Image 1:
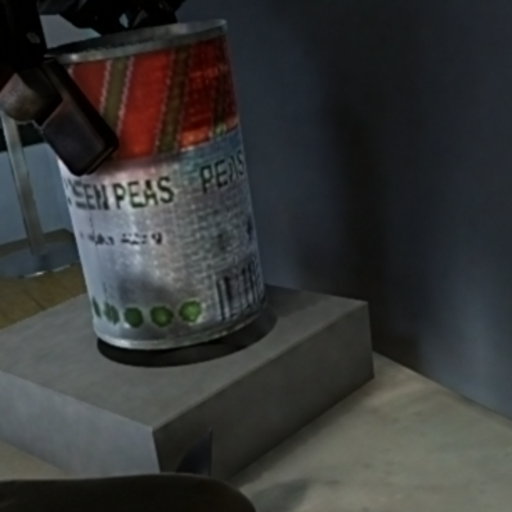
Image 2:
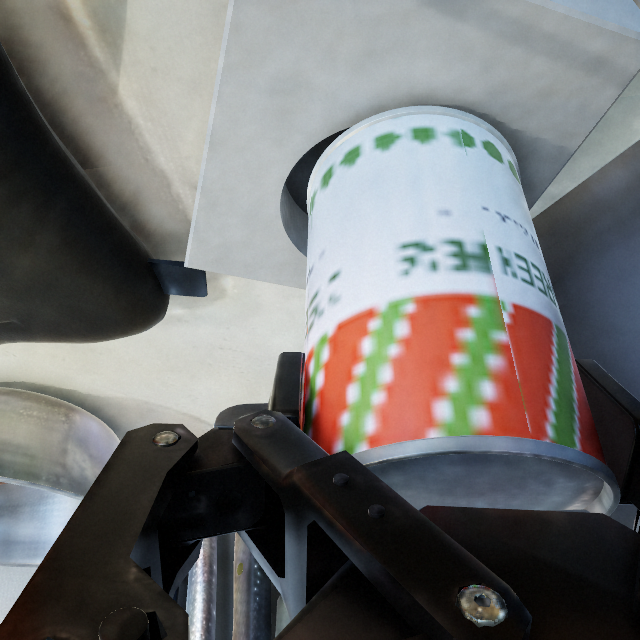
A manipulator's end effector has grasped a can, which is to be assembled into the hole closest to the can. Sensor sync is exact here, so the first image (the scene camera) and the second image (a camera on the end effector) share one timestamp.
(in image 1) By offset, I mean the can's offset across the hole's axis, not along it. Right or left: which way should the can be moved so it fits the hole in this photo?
right
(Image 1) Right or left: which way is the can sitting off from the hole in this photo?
left
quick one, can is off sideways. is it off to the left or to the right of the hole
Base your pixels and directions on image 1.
to the left
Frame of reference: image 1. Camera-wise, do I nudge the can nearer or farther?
nearer
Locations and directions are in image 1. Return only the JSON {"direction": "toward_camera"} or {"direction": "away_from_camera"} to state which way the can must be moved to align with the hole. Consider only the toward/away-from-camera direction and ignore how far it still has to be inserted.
{"direction": "toward_camera"}
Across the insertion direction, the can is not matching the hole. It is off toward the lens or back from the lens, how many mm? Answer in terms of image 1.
Back from the lens, 12.4 mm.
